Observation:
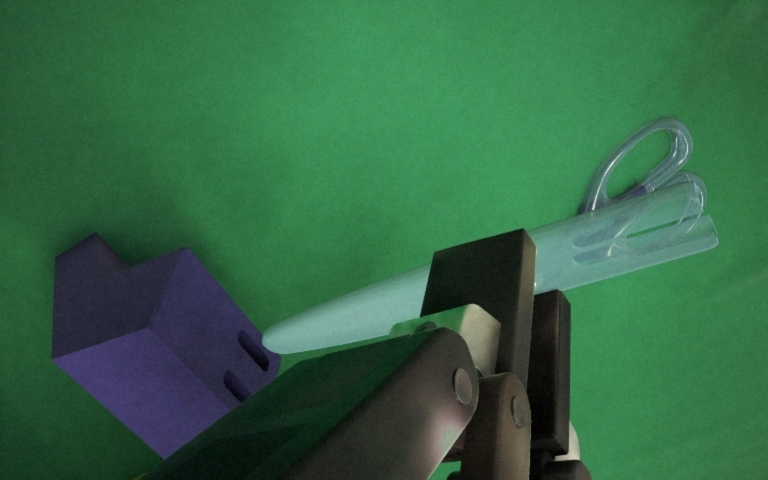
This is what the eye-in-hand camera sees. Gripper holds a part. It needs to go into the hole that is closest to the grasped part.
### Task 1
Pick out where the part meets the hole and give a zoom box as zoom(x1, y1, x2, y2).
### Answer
zoom(200, 230, 450, 480)
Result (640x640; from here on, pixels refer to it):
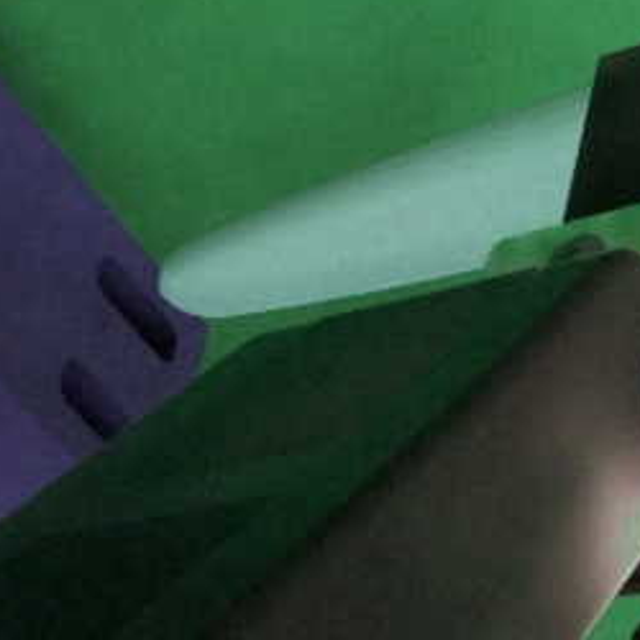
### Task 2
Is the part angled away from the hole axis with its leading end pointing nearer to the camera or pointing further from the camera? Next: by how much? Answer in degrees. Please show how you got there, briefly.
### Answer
If it were straight, the part would be seen about 58° from end-on
It's seen about 49° from end-on
Its rear end leans 58 - 49 = 9° nearer to the camera, so its leading end points further from the camera
=> Further, 9°
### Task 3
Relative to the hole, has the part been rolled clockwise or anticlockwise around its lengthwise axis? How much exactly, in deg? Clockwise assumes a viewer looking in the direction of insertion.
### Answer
Anticlockwise, 3°
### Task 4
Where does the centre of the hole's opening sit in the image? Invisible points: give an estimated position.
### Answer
(137, 308)
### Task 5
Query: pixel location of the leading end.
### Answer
(167, 292)
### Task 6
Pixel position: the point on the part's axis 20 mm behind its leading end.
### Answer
(315, 248)
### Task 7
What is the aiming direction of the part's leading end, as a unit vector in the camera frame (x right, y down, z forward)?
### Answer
[-0.82, 0.29, 0.49]
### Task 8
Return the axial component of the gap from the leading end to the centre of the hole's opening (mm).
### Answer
4.0 mm
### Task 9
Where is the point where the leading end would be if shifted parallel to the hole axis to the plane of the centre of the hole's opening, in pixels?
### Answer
(136, 301)
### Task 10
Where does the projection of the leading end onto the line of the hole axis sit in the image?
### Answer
(168, 299)
